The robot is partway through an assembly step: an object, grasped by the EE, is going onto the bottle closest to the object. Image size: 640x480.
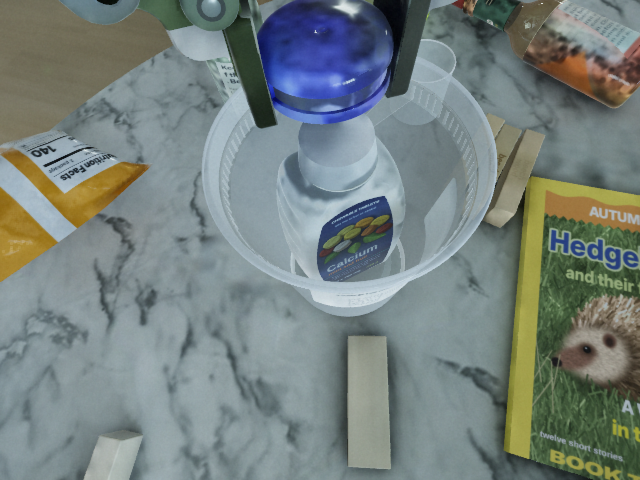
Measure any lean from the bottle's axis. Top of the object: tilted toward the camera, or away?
Away
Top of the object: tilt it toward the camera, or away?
Toward
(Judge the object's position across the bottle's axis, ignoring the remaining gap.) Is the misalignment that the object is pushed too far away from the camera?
No
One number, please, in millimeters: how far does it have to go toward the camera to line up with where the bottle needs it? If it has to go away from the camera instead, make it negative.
-1 mm
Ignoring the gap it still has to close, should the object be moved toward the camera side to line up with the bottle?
No
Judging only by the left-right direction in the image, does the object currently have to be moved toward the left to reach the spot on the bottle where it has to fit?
No
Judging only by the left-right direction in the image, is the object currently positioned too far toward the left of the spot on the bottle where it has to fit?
Yes
